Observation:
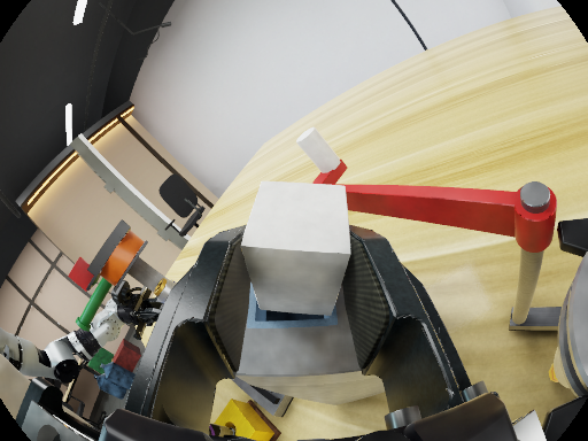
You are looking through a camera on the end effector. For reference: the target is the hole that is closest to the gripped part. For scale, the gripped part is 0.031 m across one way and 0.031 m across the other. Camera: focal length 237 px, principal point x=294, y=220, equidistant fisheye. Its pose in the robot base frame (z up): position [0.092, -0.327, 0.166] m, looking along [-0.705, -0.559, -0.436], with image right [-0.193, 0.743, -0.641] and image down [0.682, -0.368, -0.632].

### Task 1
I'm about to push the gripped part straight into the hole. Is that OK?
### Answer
Not yet. Swing the gripped part's rear end 2.9 deg to the left and 2.3 deg further from the camera, pivoting on its leading end. Twist it 6.9 deg anticlockwise, as seen from its rear end. Move the gripped part 3.7 mm to the left and 1.4 mm nearer to the camera. Then slide it straight in.
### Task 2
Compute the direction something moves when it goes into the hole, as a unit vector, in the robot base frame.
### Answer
[0.00, -0.60, -0.80]
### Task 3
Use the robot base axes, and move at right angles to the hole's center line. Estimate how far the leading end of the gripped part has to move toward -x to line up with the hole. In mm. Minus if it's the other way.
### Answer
-2.4
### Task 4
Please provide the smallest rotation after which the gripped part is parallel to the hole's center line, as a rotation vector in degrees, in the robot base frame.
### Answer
[3, -1, 1]
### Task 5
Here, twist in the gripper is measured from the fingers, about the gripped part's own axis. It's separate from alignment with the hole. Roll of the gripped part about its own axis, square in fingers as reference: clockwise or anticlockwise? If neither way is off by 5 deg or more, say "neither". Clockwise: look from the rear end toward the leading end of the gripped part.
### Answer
Clockwise
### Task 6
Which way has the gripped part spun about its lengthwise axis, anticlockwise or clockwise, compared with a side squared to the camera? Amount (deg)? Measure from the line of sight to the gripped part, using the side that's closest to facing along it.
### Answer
4.2 deg clockwise
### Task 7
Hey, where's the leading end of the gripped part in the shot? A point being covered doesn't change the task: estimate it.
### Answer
x=298, y=282
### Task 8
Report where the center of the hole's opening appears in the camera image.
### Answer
x=291, y=288
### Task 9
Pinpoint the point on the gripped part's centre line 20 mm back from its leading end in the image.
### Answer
x=298, y=257
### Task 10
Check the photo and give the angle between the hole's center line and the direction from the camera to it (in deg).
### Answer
30.4
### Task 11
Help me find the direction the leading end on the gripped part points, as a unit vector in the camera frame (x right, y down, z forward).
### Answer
[0.01, 0.70, 0.71]
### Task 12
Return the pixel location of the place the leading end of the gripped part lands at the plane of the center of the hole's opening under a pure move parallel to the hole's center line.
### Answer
x=298, y=285
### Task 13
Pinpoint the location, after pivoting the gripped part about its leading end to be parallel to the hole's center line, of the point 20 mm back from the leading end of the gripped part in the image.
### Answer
x=296, y=256
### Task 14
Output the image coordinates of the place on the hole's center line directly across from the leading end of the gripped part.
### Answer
x=290, y=286
